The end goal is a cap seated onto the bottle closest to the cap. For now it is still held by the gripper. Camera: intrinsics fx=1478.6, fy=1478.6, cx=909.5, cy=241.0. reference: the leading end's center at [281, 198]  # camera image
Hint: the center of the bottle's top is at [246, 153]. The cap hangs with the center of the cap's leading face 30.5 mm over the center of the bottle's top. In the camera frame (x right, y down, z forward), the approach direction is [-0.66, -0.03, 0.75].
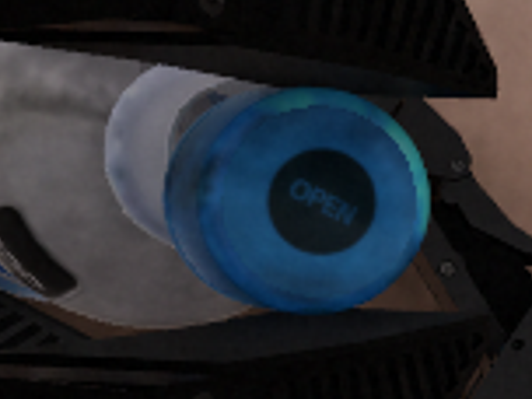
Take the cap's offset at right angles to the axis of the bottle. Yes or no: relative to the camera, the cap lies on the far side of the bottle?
No
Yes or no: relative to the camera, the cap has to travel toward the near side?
No
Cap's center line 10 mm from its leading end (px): [305, 200]
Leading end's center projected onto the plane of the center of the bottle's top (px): [215, 196]
